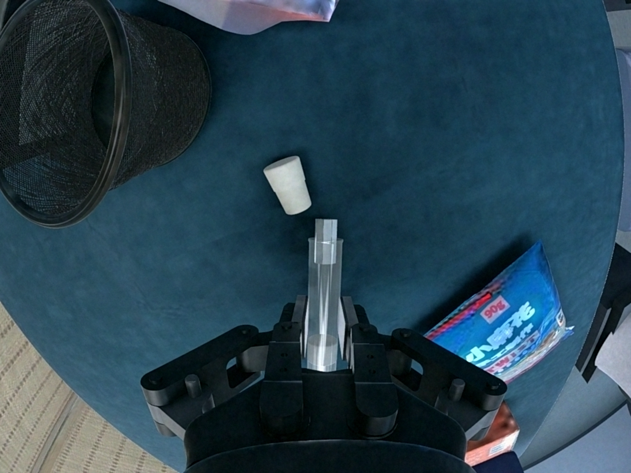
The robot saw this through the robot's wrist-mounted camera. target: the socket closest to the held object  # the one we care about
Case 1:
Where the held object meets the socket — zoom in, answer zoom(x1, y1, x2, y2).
zoom(250, 160, 390, 300)
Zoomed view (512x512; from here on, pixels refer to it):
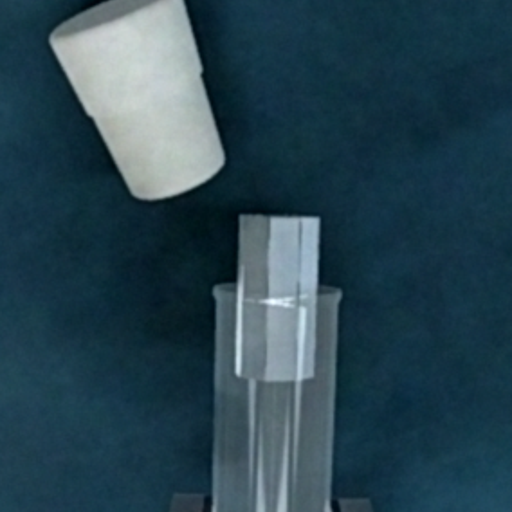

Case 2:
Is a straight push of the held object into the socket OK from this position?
Not yet. Tilt the held object's tail end 22.2° right and 19.5° to the far side, pivoting on its leading end. Move the held object 1.19 cm left and 0.06 cm to the near side. Then push it straight in.

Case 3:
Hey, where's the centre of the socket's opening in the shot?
(179, 177)

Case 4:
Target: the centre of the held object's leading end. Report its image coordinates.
(279, 216)

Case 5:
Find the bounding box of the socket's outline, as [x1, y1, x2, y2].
[138, 157, 219, 198]

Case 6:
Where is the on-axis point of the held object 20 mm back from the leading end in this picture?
(275, 346)

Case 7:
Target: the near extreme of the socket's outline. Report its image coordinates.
(182, 191)

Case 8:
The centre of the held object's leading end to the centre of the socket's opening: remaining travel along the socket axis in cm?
1.18 cm

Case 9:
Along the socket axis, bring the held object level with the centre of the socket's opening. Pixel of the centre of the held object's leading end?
(253, 147)
